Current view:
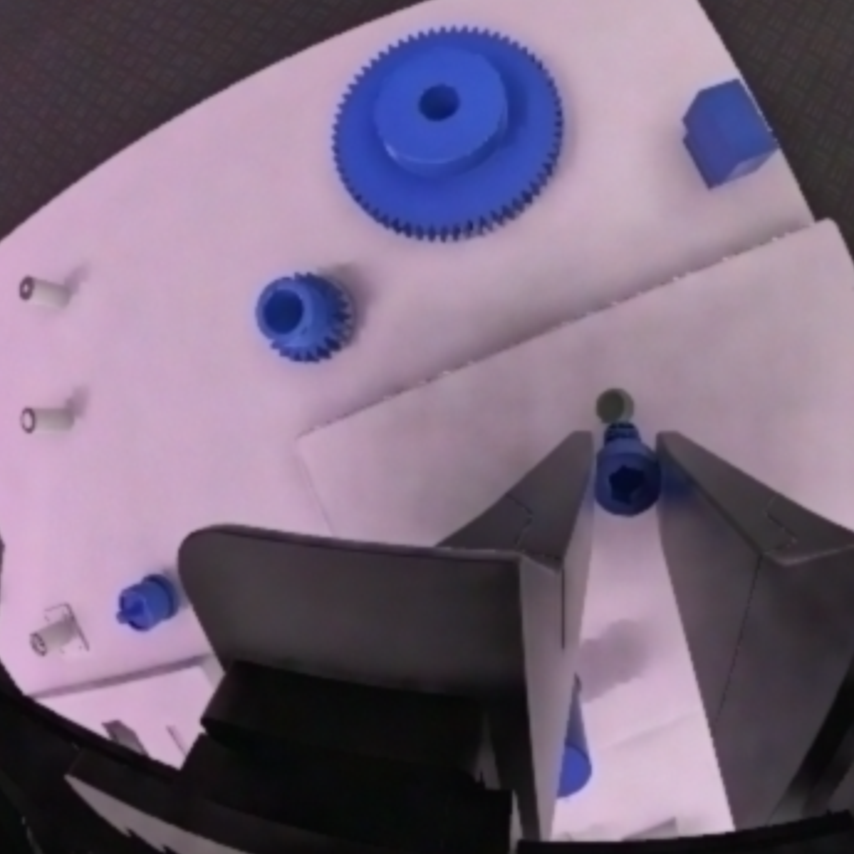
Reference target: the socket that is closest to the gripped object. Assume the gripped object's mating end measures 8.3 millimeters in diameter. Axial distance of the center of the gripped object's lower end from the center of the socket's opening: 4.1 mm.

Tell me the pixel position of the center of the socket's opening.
[614, 407]
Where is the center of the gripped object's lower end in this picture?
[621, 437]
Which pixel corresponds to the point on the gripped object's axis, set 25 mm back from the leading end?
[624, 480]
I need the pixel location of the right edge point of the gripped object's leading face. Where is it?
[640, 438]
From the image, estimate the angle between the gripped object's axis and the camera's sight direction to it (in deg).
19°
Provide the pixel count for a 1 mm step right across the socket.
4.3
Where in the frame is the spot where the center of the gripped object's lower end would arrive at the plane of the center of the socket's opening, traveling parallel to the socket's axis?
[618, 436]
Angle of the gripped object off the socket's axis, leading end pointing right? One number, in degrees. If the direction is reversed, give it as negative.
7
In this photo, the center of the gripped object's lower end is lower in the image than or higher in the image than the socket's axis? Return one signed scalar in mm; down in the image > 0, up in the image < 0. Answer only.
7
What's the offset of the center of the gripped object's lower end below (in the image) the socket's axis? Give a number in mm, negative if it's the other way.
7
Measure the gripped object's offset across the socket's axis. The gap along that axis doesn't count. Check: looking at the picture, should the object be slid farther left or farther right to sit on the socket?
Farther left
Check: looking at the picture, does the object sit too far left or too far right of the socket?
Too far right
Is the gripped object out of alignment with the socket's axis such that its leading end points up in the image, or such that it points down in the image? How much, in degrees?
up, 14°
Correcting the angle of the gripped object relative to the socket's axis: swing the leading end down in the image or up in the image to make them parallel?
down
